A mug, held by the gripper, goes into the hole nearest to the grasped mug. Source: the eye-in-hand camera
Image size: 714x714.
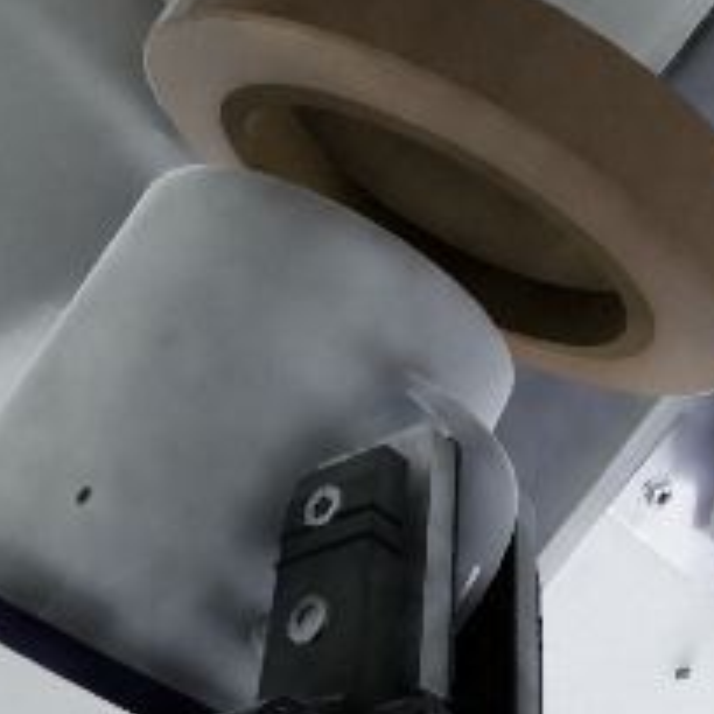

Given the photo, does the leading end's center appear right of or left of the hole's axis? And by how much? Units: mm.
left, 11.4 mm

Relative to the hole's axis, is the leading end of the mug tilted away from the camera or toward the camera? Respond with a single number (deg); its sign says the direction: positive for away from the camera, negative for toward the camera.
6

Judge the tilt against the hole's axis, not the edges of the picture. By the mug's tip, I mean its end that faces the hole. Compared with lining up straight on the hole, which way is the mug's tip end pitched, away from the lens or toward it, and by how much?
Away from the lens, 6°

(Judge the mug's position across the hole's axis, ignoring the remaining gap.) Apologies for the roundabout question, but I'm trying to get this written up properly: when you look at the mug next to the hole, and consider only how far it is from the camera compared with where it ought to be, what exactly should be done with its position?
Move it closer to the camera

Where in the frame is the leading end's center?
(339, 282)

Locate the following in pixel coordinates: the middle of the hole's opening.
(431, 238)

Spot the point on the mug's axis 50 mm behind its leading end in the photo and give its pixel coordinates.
(210, 505)

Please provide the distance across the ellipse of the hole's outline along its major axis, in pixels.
431 px

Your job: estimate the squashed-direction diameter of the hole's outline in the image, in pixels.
132 px

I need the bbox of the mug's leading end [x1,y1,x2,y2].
[170, 158, 512, 383]

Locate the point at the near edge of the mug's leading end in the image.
(371, 213)

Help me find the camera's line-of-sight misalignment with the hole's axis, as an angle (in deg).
72 degrees

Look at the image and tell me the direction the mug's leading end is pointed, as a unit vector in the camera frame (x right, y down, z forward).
[0.44, -0.83, 0.33]

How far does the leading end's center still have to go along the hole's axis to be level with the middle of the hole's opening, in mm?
15.0 mm

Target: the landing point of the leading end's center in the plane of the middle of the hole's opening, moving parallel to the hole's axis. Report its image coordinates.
(375, 220)
